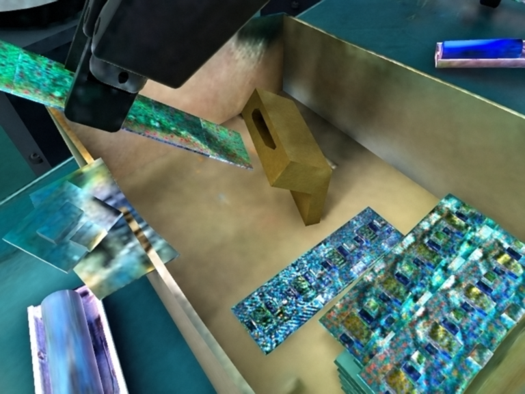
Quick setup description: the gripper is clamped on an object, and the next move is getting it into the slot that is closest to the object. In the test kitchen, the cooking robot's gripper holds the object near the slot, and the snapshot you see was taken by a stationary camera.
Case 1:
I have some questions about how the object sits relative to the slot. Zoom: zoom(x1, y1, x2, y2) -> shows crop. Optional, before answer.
zoom(0, 0, 300, 300)
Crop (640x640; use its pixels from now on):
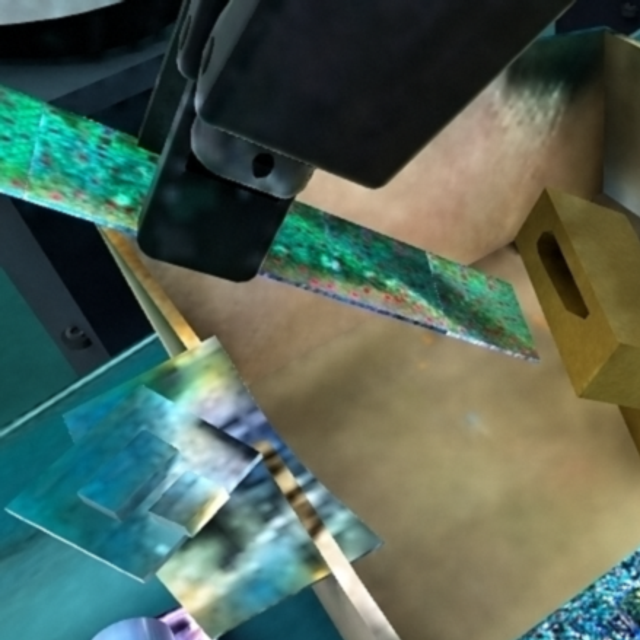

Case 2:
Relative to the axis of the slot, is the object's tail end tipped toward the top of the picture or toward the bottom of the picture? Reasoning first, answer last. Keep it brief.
Leading end at [520, 322]
50 mm back along its center line: [352, 262]
If it were straight, that would be at [343, 279]
The difference has a component of 18.9 px toward the top of the picture
At about 4.24 px/mm, that's 18.9 / 4.24 = 4.5 mm
Its tail end leans asin(4.5 / 50) = 5° that way, so its leading end points toward the bottom of the picture
Answer: up

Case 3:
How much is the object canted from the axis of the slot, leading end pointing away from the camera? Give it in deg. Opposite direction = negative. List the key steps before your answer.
Leading end at [520, 322]
50 mm back along its center line: [352, 262]
If it were straight, that would be at [343, 279]
The difference has a component of 4.2 px nearer to the camera
At about 1.29 px/mm, that's 4.2 / 1.29 = 3.3 mm
Its tail end leans asin(3.3 / 50) = 4° that way, so its leading end points further from the camera
Answer: 4

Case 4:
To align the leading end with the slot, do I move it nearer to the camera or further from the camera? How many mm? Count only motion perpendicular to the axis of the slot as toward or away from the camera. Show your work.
Leading end at [520, 322], slot at [560, 277]
Gap along the axis ≈ 3.1 mm
Pushed straight in, it lands at [529, 324]
Its miss has a component of 18.0 px further from the camera
Scale that way ≈ 1.9 px/mm
Offset = 18.0 / 1.9 = 9.5 mm
Answer: nearer, 9.5 mm

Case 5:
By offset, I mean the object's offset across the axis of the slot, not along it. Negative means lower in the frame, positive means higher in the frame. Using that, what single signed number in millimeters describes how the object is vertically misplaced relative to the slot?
-14.4 mm

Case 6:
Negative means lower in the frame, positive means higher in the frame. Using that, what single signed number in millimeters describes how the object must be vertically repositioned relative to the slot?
+14.4 mm
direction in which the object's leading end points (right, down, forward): [0.76, 0.20, 0.62]
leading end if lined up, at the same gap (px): [550, 274]
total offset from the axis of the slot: 17.3 mm
